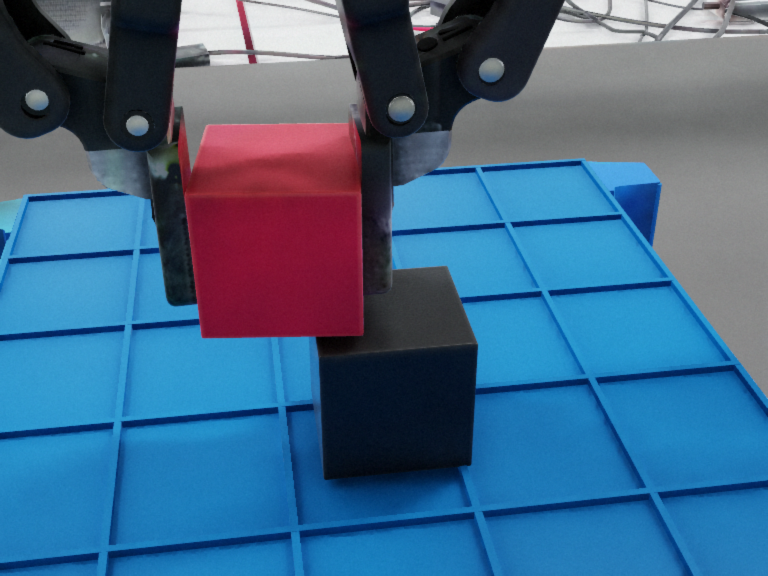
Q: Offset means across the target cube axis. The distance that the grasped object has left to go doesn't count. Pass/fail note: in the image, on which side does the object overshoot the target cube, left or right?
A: Left
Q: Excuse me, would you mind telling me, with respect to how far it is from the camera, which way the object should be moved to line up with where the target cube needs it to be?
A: Nearer the camera
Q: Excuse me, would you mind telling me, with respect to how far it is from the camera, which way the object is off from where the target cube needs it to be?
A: Too far from the camera
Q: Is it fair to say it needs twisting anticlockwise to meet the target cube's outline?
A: Yes
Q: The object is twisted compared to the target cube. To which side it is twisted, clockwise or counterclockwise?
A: Clockwise
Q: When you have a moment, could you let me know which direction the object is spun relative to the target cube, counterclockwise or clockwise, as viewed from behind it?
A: Clockwise
